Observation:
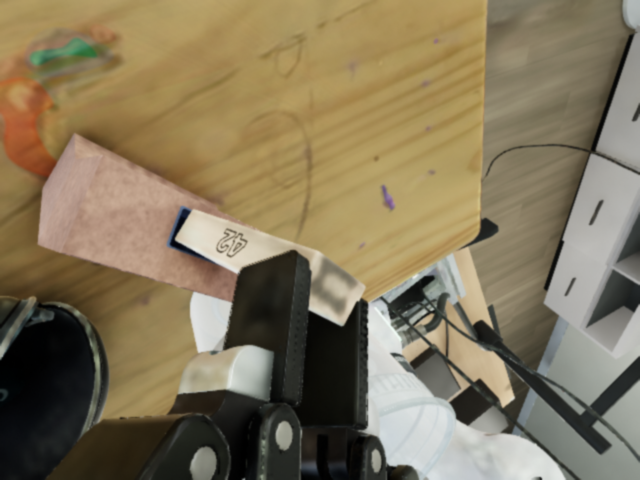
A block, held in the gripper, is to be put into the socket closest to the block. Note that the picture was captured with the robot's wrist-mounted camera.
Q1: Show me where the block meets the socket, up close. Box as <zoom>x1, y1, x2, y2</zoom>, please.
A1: <zoom>120, 110, 390, 380</zoom>
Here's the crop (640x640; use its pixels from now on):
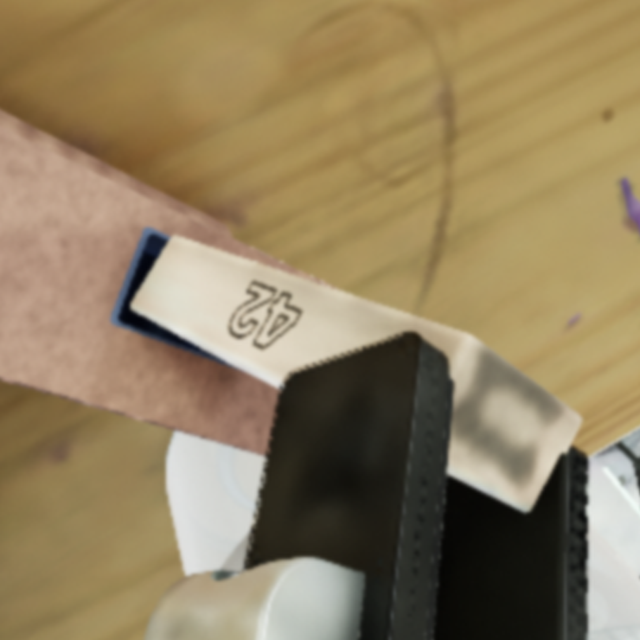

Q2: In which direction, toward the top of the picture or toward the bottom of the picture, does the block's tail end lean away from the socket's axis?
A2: down

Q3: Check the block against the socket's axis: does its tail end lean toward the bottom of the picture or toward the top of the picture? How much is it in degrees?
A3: 7 degrees down

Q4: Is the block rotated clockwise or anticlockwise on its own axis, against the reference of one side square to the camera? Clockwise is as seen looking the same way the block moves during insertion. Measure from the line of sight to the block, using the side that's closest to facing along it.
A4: clockwise

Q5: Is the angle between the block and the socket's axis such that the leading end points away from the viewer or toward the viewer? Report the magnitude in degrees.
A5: 3 degrees away

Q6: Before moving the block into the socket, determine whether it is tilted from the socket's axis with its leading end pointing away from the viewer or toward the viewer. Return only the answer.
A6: away

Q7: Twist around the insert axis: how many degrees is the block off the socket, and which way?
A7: 8°, clockwise

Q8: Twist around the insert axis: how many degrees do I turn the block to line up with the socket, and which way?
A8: 8°, counterclockwise

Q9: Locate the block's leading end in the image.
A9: (207, 304)

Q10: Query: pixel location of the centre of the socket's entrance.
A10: (199, 303)

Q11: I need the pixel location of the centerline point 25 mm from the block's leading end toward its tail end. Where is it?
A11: (283, 336)

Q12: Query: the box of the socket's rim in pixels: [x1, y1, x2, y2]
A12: [116, 231, 272, 368]

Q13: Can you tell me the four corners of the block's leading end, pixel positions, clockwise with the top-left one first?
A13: (171, 232), (279, 301), (240, 369), (126, 306)

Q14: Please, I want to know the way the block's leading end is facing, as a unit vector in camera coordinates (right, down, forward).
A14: [-0.67, -0.20, 0.72]

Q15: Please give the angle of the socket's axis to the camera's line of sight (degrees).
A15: 31

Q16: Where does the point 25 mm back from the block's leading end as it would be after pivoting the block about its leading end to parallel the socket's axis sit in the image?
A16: (294, 317)

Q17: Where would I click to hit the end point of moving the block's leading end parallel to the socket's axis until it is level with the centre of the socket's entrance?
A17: (200, 303)
